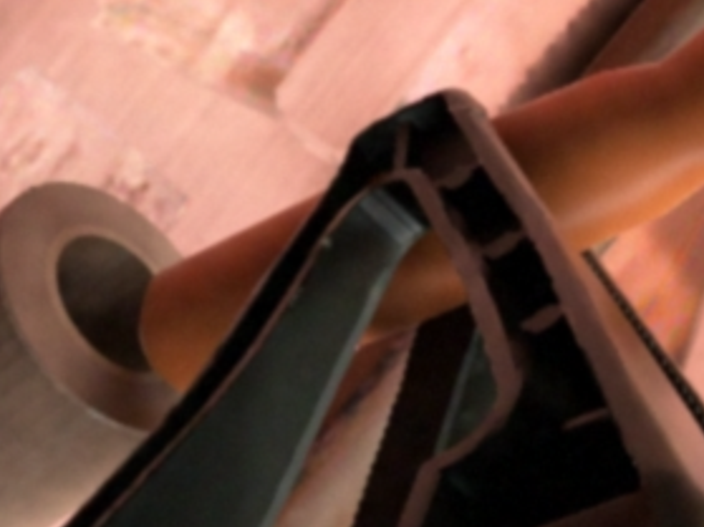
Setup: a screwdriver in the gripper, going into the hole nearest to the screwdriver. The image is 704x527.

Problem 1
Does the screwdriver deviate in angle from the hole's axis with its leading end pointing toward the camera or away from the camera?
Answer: away
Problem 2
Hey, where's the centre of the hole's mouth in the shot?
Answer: (118, 302)
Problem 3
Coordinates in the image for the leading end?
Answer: (166, 343)
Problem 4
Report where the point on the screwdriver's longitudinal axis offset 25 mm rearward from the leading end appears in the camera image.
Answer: (339, 268)
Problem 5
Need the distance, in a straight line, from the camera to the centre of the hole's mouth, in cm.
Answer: 16.2 cm
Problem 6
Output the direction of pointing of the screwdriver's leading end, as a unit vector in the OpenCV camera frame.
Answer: [-0.82, 0.40, 0.40]
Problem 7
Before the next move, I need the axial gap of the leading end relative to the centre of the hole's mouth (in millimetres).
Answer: 3 mm
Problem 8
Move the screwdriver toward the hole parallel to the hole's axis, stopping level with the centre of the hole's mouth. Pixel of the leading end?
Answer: (151, 354)
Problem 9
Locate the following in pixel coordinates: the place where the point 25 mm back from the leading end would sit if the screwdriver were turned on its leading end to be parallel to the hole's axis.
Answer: (324, 228)
